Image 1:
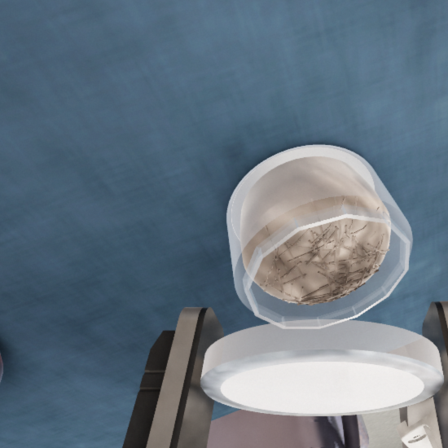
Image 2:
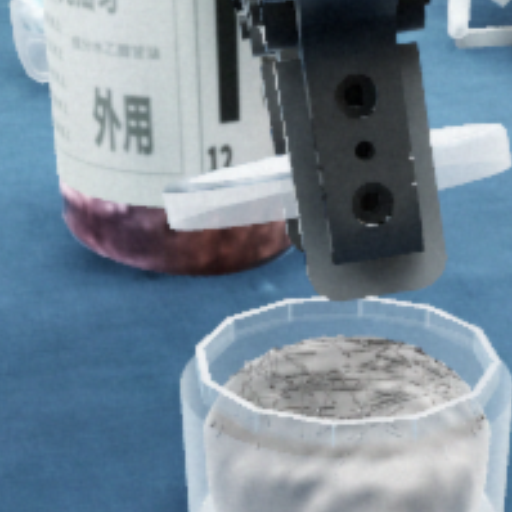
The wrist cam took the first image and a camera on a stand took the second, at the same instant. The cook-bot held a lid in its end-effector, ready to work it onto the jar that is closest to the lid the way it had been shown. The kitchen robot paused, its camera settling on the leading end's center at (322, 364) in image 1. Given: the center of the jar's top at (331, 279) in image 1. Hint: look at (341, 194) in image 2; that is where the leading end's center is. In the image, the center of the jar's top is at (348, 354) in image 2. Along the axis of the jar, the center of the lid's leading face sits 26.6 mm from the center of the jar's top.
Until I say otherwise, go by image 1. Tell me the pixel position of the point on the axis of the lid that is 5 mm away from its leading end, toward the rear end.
(322, 384)

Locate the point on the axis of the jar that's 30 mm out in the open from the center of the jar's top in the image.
(363, 364)

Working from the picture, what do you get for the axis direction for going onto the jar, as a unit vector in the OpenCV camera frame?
[-0.28, -0.66, 0.70]

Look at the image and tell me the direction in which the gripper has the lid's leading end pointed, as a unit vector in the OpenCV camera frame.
[-0.01, -0.80, 0.60]

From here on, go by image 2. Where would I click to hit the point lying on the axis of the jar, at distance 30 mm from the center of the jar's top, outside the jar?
(348, 195)

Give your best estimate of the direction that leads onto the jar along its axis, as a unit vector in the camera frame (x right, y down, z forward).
[-0.03, 0.87, 0.49]

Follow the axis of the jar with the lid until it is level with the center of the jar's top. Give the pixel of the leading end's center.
(340, 331)

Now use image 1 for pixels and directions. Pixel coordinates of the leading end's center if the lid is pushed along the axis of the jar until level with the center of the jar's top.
(300, 287)

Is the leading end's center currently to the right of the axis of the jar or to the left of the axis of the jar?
left

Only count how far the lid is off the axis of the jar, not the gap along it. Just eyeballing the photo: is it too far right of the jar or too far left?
It's too far left.

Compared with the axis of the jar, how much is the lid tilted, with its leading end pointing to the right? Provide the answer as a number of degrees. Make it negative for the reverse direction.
17

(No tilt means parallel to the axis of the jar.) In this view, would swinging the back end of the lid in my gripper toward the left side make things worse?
Yes

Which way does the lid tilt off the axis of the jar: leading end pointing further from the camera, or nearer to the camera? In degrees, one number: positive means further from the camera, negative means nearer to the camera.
-8

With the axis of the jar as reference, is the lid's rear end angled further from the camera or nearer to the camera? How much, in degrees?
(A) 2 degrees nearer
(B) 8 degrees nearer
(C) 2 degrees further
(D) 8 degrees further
D

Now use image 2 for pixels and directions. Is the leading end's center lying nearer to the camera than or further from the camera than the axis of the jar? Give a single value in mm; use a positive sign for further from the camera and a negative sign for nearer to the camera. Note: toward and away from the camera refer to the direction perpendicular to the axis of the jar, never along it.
10.4

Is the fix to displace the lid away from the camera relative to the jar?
No
